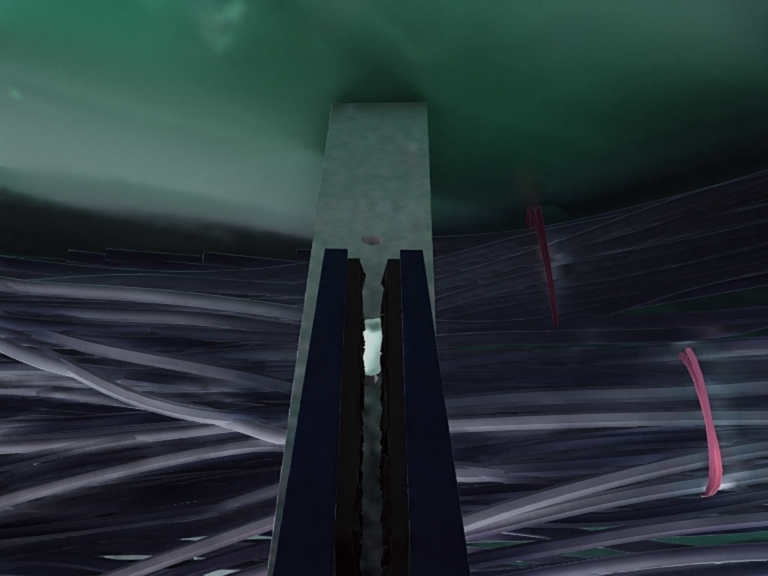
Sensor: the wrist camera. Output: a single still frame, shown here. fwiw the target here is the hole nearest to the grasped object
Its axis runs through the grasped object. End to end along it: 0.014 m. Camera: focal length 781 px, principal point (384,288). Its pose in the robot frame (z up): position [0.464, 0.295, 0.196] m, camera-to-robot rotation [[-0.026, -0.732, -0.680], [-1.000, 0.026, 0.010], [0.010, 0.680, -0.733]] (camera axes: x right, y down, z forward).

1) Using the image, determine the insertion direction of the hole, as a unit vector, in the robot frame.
[-1.00, 0.00, 0.00]
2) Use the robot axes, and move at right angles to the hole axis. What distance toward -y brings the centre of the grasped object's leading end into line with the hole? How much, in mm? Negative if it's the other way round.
-1
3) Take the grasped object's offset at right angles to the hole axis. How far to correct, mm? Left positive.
1 mm
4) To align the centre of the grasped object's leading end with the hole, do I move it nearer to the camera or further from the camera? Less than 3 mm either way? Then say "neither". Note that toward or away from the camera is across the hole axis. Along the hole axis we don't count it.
neither
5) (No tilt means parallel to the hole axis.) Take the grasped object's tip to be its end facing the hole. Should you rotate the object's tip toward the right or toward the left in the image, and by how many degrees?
Toward the right, 4°
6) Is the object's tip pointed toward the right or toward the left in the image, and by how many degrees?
Toward the left, 4°
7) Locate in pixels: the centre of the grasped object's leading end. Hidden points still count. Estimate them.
(370,375)
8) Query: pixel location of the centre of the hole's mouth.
(365,379)
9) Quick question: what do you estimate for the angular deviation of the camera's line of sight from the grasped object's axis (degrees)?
41
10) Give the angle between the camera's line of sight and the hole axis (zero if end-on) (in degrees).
41
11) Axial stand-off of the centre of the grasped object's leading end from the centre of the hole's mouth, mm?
1 mm
